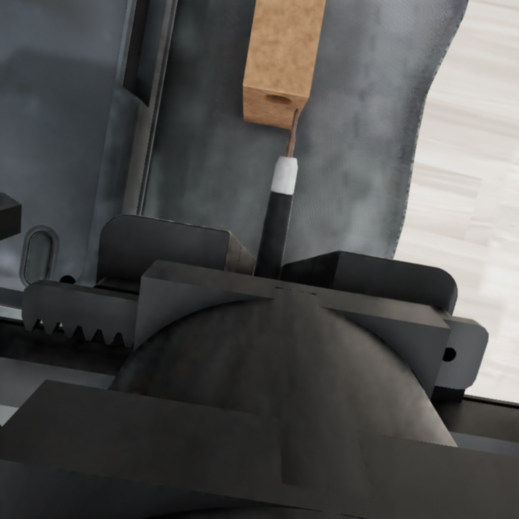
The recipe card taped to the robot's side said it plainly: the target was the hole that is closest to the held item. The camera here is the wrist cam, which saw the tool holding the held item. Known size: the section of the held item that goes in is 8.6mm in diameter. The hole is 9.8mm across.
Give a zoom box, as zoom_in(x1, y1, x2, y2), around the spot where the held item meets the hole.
zoom_in(220, 70, 360, 210)
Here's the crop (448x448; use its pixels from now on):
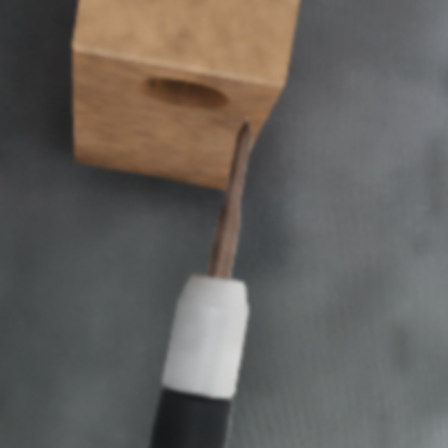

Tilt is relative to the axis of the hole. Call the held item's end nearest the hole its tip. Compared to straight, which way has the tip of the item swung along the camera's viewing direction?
Toward the camera

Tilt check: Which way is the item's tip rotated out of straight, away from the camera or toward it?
The tip is rotated 10° toward the camera.

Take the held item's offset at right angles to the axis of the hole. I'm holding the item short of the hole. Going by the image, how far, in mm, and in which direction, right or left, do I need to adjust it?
7.1 mm, left

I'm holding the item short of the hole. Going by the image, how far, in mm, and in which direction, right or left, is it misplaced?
7.1 mm, right

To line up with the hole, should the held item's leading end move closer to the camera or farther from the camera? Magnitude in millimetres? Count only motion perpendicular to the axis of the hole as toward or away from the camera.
closer, 3.9 mm

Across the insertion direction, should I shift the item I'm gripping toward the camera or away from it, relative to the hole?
I should shift it toward the camera.

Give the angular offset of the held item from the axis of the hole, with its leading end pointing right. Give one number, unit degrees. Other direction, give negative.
+1

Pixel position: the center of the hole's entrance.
(182, 93)

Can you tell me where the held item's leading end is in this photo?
(247, 116)

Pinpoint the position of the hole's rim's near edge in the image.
(183, 80)

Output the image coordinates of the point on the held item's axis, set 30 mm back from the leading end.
(196, 395)

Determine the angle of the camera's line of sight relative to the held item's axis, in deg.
86°

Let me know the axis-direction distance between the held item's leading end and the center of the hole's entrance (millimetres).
0.1 mm

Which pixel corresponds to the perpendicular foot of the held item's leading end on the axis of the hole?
(182, 95)

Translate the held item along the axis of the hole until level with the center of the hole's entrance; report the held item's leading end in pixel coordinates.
(248, 114)
